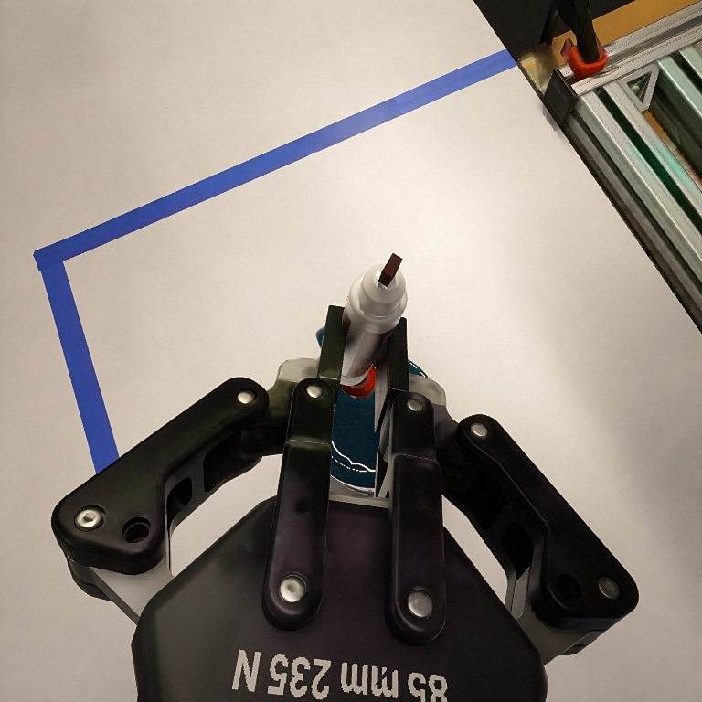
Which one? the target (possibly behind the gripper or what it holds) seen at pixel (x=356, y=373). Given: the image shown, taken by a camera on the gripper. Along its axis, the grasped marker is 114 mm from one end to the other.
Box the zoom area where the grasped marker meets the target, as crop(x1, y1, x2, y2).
crop(310, 320, 410, 420)
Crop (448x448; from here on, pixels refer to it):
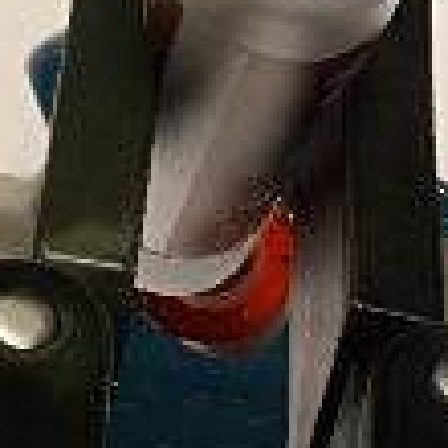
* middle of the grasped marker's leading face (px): (172, 208)
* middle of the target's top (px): (206, 242)
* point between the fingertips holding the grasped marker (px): (234, 58)
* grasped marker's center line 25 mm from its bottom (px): (199, 146)
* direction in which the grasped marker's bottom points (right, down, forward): [-0.10, 0.25, 0.96]
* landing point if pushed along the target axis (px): (174, 213)
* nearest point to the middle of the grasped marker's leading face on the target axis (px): (204, 237)

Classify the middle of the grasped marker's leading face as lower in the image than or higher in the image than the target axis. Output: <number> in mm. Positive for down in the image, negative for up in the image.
-3.2

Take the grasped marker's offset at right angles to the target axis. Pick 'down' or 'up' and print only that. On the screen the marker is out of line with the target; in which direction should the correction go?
down

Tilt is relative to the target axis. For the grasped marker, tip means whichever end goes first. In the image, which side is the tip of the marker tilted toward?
Left

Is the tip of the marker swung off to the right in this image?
No.
